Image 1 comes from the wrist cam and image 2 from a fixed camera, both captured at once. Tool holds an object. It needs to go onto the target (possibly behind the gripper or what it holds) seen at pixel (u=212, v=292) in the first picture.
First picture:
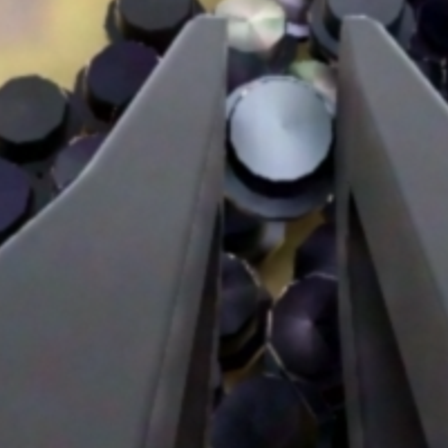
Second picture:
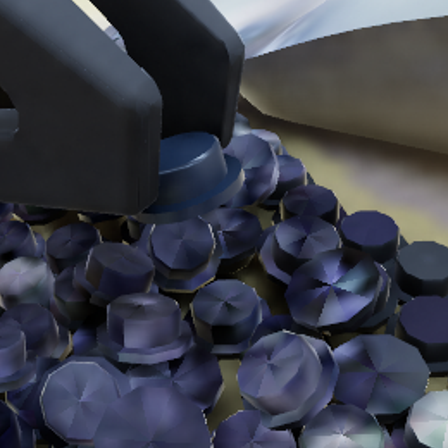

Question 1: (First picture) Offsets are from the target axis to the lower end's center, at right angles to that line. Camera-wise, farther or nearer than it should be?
Farther
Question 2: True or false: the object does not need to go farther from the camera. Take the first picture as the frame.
True
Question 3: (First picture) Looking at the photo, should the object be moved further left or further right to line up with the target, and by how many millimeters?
Further left, 5.5 mm
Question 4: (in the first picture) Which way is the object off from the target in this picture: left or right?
right
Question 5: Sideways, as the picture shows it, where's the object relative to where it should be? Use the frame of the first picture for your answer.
Too far right
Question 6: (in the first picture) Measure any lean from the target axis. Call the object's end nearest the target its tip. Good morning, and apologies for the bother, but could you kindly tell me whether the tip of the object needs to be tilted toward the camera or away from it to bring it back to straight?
Toward
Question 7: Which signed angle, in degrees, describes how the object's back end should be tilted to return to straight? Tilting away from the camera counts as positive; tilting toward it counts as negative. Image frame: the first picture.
+13°
